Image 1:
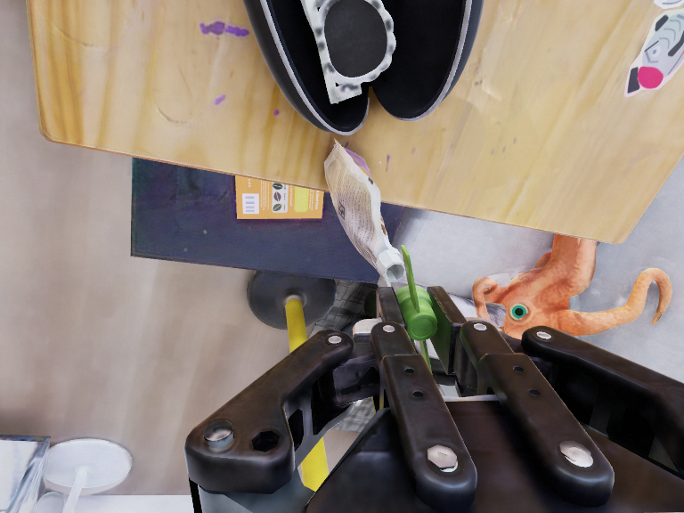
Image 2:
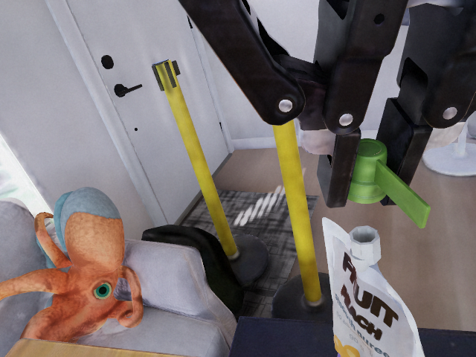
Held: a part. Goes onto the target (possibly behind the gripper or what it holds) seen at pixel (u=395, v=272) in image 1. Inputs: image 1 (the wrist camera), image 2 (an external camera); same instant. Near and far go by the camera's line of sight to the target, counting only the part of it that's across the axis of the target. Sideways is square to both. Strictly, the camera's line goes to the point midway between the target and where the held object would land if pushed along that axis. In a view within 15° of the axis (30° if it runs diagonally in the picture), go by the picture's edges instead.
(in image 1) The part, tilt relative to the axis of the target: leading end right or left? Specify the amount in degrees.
Right, 2°
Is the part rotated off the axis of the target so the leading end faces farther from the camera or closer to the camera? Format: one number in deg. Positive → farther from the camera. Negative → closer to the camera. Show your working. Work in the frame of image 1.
If it were straight, the part would be seen about 44° from end-on
It's seen about 34° from end-on
Its tail end leans 44 - 34 = 10° closer to the camera, so its leading end points farther from the camera
Answer: 10
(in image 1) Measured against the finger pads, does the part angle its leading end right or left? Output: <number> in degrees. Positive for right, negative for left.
-5
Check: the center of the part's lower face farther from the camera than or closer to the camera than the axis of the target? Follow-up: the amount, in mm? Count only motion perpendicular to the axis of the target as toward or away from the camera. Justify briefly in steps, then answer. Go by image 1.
Image 1: leading end at [409, 302], target at [395, 272]
Image 2: leading end at [362, 188], target at [364, 234]
Let g be the gap along the axis, d the offset away from image 1's camera, and s the offset to the right in image 1
s ≈ -1.7 mm
In image 1 it looks 14.7 mm out along the axis: 0.63 g + 0.78 d + 0.01 s = 14.7
In image 2 it looks 1.1 mm across the axis (right is positive): -0.7 d - 0.72 s = 1.1
Solving: g = 23.1 mm, d = 0.2 mm
Answer: Farther, 0.2 mm
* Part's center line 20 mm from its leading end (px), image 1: [423, 328]
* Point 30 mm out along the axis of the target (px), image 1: [418, 310]
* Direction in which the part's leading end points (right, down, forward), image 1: [-0.10, -0.39, 0.91]
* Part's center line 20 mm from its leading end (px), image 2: [367, 147]
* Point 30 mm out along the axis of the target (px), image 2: [358, 176]
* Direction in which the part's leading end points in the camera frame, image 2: [0.14, 0.78, 0.61]
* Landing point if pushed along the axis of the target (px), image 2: [366, 232]
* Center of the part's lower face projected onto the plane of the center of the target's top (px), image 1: [392, 274]
